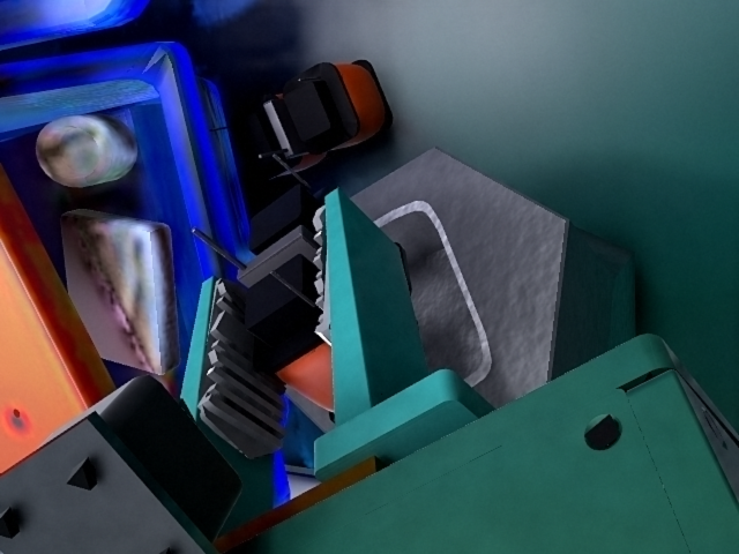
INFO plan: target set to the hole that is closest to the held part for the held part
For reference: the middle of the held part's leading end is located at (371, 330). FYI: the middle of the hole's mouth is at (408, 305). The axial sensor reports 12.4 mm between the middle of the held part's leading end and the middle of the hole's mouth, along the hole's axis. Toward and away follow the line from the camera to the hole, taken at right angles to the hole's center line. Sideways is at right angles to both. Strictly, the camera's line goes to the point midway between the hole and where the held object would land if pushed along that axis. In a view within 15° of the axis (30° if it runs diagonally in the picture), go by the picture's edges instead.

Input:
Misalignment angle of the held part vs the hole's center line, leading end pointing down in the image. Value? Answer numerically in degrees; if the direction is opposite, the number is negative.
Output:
8
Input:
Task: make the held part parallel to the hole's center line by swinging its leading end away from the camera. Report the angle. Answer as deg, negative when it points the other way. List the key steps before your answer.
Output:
If it were straight, the held part would be seen about 34° from end-on
It's seen about 53° from end-on
Its back end leans 53 - 34 = 19° farther from the camera, so its leading end points closer to the camera
=> 19
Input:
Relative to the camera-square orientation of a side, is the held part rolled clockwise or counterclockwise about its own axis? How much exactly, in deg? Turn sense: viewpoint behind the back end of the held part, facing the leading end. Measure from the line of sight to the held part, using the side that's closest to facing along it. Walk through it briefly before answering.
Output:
Across its leading end, its midline runs from (330, 355) to (414, 304)
Square to the camera, that would run from (337, 372) to (405, 288)
So it's rolled about 31° clockwise
=> 31° clockwise
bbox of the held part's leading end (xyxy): [327, 240, 427, 433]
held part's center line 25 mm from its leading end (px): (309, 280)
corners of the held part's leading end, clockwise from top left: (327, 290), (403, 240), (427, 381), (334, 433)
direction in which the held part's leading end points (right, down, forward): [0.63, 0.54, 0.56]
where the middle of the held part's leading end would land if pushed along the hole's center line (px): (392, 342)
